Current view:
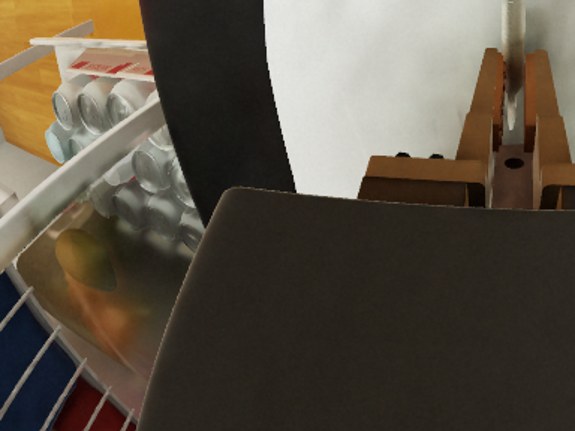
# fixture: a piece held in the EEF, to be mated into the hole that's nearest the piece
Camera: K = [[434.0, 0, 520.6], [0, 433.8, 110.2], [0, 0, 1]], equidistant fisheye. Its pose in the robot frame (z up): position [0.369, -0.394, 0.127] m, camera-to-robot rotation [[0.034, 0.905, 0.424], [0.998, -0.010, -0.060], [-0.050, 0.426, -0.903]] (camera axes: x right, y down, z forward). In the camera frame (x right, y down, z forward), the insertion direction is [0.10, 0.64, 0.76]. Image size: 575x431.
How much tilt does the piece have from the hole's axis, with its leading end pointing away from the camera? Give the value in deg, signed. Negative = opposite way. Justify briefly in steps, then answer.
Leading end at [511, 129]
30 mm back along its center line: [512, 56]
If it were straight, that would be at [500, 72]
The difference has a component of 16.9 px farther from the camera
At about 2.08 px/mm, that's 16.9 / 2.08 = 8.1 mm
Its rear end leans asin(8.1 / 30) = 16° that way, so its leading end points closer to the camera
Answer: -16

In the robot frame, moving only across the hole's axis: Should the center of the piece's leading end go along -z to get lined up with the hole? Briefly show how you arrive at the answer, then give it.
Move right ≈ -1.4 mm, along [-0.13, 0.98, -0.16]
Move farther from the camera ≈ -9.0 mm, along [-0.40, -0.20, -0.89]
z: -1.4 × -0.16 + -9.0 × -0.89 = 8.2 mm
Answer: no

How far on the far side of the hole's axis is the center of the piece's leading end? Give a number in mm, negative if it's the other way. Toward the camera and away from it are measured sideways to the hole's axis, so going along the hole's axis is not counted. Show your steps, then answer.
Leading end at [511, 129], hole at [514, 163]
Gap along the axis ≈ 9.1 mm
Pushed straight in, it lands at [513, 143]
Its miss has a component of 19.3 px farther from the camera
Scale that way ≈ 2.14 px/mm
Offset = 19.3 / 2.14 = 9.0 mm
Answer: 9.0

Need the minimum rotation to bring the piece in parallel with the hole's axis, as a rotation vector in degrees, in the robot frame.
[2, 18, 6]

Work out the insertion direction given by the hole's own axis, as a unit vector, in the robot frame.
[0.91, 0.05, -0.42]

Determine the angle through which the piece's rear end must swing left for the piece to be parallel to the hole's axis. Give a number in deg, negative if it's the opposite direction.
10

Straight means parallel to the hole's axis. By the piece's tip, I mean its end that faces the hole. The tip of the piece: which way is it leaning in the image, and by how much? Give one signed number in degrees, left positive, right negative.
10°

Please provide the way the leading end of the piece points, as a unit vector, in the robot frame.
[0.99, -0.07, -0.13]
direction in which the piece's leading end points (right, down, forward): [-0.03, 0.84, 0.54]
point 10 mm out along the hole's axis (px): [510, 148]
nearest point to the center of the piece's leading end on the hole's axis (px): [511, 149]
